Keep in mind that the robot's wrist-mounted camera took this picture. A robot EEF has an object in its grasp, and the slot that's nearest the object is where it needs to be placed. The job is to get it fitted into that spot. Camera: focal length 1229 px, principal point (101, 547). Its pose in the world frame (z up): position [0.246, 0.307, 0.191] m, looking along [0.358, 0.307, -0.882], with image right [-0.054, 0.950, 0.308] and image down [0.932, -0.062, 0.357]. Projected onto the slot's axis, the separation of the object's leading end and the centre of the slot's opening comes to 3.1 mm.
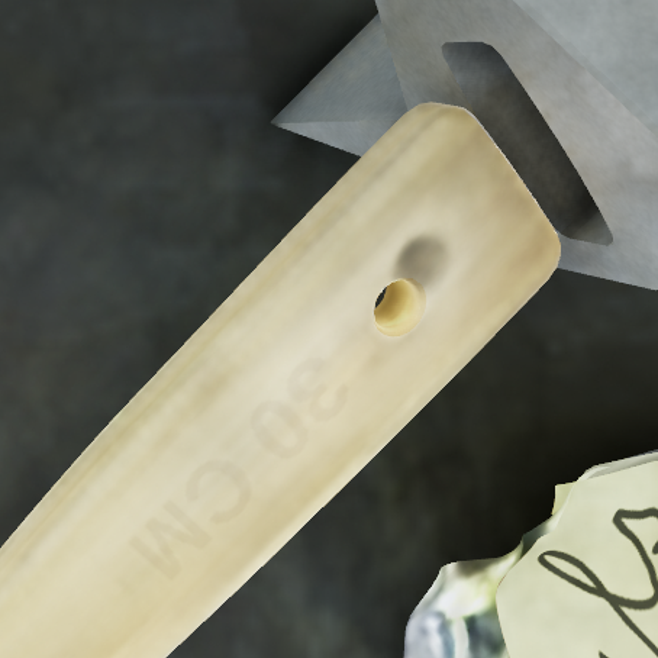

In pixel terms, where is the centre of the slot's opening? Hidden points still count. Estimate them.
(527, 146)
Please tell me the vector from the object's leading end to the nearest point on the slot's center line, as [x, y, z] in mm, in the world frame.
[-0.5, -0.5, 1.4]
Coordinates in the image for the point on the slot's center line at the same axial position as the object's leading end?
(507, 166)
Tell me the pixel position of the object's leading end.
(503, 170)
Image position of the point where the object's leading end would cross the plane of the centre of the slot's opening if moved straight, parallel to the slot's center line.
(523, 150)
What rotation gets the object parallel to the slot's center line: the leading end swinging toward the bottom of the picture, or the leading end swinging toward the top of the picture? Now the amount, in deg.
1° down
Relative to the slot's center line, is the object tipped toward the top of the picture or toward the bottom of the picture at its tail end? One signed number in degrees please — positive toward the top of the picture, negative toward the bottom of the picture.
-1
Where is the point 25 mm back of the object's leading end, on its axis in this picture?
(344, 332)
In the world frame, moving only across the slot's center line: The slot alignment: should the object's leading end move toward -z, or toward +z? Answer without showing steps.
+z
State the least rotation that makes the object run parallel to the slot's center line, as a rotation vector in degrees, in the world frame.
[-3, -3, -3]
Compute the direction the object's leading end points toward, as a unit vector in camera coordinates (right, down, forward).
[0.70, -0.71, -0.11]
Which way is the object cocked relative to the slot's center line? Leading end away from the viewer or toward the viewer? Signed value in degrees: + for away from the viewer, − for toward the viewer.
-4
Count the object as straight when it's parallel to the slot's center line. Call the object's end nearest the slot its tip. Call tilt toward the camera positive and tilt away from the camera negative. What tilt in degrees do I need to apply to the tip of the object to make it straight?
-4°
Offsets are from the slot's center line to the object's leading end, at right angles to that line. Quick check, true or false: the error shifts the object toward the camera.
False
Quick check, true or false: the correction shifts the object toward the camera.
True
